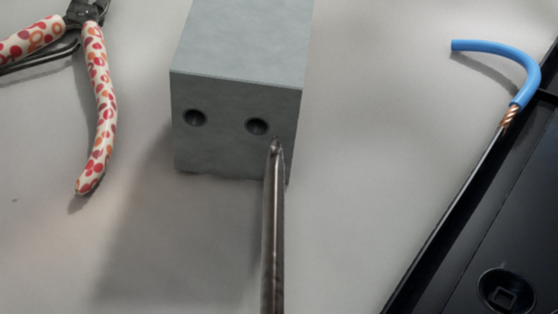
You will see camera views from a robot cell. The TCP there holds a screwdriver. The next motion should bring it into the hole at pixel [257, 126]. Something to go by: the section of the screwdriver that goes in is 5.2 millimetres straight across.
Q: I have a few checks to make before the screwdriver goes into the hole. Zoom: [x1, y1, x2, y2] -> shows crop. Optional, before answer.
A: [210, 90, 350, 230]
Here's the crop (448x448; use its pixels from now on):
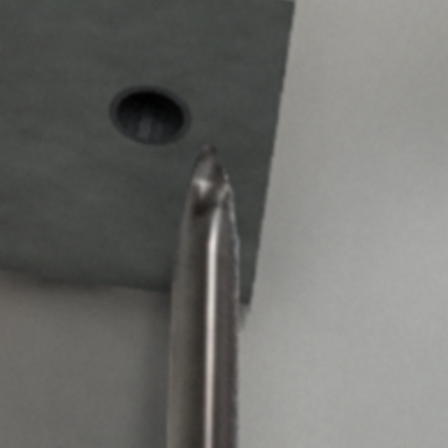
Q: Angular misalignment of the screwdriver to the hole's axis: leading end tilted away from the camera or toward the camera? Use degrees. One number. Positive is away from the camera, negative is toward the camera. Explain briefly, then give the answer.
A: If it were straight, the screwdriver would be seen about 46° from end-on
It's seen about 42° from end-on
Its rear end leans 46 - 42 = 4° toward the camera, so its leading end points away from the camera
Answer: +4
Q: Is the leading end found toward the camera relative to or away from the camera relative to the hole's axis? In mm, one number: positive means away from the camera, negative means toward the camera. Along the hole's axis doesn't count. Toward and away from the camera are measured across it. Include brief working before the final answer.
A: Leading end at (208,150), hole at (150,115)
Gap along the axis ≈ 11.2 mm
Pushed straight in, it lands at (223,59)
Its miss has a component of 68.6 px toward the camera
Scale that way ≈ 8.06 px/mm
Offset = 68.6 / 8.06 = 8.5 mm
Answer: -8.5
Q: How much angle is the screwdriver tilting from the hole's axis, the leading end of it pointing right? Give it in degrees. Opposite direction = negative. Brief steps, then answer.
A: Leading end at (208,150)
20 mm back along its center line: (205,323)
If it were straight, that would be at (178,334)
The difference has a component of 24.1 px right
At about 12.9 px/mm, that's 24.1 / 12.9 = 1.9 mm
Its rear end leans asin(1.9 / 20) = 5° that way, so its leading end points left
Answer: -5
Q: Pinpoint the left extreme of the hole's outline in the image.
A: (116,109)
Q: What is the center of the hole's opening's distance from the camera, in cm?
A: 19.2 cm
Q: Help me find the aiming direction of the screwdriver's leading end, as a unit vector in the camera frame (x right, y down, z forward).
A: [0.01, -0.69, 0.73]
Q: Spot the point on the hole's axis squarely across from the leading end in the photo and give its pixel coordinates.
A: (133,206)
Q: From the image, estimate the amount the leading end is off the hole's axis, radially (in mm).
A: 10.1
